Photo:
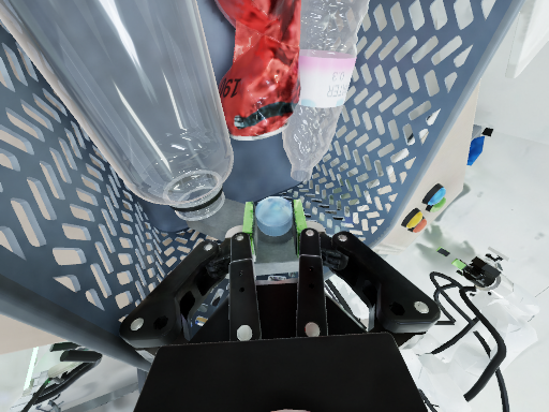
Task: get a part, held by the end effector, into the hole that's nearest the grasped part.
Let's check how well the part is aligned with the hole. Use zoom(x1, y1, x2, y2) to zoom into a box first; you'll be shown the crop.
zoom(230, 170, 340, 280)
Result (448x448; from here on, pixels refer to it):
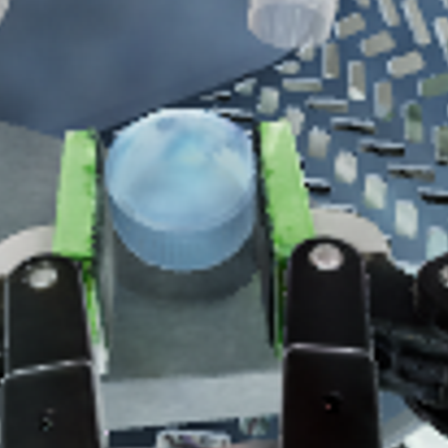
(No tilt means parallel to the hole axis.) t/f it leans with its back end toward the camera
true
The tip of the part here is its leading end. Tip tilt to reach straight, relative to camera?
12° toward the camera.
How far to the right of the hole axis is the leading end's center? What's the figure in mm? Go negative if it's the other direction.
0
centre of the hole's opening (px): (182, 243)
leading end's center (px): (184, 212)
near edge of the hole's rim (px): (179, 306)
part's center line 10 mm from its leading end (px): (183, 185)
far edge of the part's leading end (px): (186, 157)
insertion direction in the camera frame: [-0.04, 0.77, 0.64]
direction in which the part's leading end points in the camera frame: [0.02, 0.62, 0.79]
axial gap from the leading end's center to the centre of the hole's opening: 10 mm
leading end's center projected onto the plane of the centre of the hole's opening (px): (182, 244)
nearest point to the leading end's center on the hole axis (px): (184, 211)
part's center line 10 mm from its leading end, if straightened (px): (186, 177)
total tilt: 13°
